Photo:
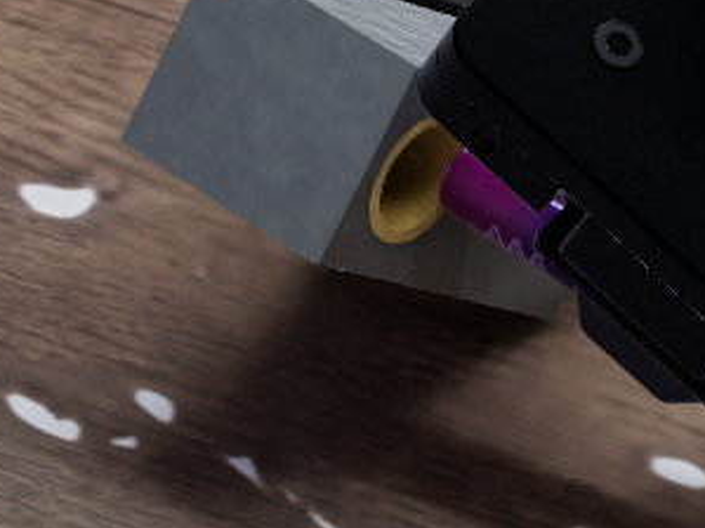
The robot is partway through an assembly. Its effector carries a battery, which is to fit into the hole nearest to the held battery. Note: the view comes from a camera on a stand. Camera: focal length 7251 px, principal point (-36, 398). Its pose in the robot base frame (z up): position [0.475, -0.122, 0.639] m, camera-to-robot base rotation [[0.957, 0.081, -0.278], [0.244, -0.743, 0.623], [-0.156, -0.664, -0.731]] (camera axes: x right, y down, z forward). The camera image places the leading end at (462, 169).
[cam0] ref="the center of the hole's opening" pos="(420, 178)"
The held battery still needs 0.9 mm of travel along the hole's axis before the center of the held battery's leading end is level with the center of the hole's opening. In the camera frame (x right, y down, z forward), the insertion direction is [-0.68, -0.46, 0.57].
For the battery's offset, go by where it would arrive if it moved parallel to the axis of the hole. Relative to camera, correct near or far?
Near
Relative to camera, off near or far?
Far
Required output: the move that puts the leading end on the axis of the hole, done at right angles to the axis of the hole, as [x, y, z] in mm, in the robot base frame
[-2.9, -4.7, 2.5]
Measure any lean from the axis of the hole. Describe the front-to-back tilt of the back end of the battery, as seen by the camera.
Leaning away from the camera
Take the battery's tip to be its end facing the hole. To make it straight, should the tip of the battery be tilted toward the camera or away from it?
The tip should be tilted 11° away from the camera.
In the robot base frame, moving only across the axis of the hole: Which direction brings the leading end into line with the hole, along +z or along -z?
+z
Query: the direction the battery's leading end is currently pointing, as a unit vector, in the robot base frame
[-0.88, 0.44, 0.16]
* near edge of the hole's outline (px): (393, 161)
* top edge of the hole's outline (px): (452, 127)
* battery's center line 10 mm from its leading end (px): (530, 212)
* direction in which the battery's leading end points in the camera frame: [-0.76, -0.51, 0.40]
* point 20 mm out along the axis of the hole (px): (547, 256)
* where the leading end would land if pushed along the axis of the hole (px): (456, 165)
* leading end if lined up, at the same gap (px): (426, 181)
